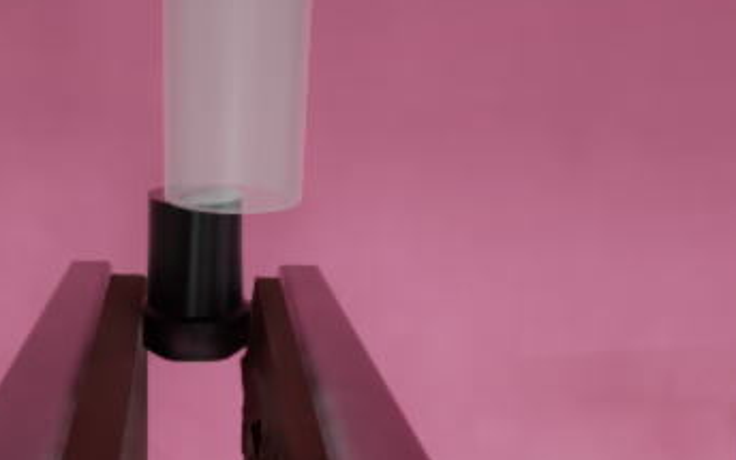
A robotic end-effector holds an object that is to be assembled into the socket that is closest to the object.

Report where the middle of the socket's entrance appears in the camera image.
(232, 197)
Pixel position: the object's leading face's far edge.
(196, 184)
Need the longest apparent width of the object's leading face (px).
97 px
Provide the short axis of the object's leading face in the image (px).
21 px
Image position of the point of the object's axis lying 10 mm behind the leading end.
(194, 323)
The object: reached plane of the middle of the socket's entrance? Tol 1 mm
yes
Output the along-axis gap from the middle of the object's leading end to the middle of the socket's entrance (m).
0.0004 m
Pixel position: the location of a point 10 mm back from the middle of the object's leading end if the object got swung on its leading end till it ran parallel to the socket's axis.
(194, 322)
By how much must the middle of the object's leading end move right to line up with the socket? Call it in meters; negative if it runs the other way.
0.0027
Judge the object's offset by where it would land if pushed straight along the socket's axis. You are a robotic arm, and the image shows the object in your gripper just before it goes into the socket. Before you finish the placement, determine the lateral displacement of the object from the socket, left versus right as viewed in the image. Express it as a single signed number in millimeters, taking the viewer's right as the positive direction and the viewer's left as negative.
-2.7 mm
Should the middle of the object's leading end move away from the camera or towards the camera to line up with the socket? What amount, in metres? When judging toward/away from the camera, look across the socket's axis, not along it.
towards, 0.0028 m
